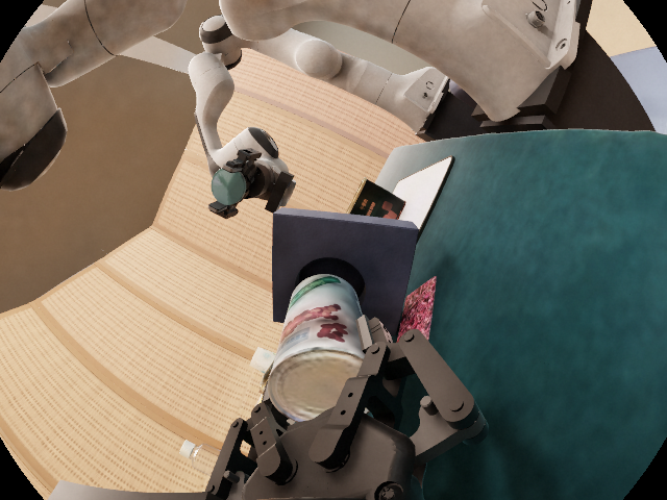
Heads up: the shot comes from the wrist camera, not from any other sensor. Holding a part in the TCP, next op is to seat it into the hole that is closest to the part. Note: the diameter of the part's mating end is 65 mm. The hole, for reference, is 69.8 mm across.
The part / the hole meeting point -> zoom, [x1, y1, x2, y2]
[200, 210, 480, 490]
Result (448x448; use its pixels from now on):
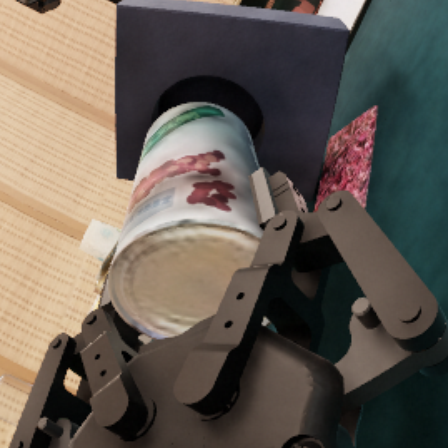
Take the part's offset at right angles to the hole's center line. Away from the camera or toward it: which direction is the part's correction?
Toward the camera.
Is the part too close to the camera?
No.
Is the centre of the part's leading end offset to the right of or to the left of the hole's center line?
Left
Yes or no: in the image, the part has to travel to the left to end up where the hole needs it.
No
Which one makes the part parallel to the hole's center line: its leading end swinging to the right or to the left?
Right
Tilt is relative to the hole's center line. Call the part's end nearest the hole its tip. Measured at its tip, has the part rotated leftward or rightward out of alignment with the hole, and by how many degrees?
Leftward, 6°
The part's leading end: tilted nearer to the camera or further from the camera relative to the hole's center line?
Further
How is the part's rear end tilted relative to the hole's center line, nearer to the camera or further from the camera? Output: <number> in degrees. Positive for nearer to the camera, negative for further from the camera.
6
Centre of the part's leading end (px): (198, 153)
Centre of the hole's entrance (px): (207, 129)
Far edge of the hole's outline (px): (197, 175)
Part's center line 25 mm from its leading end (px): (198, 174)
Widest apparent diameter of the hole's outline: 114 px
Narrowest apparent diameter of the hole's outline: 100 px
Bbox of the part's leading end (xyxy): [144, 102, 253, 199]
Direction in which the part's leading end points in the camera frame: [-0.03, -0.25, 0.97]
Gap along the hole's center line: 12.9 mm
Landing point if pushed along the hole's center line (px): (201, 142)
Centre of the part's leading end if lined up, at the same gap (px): (205, 139)
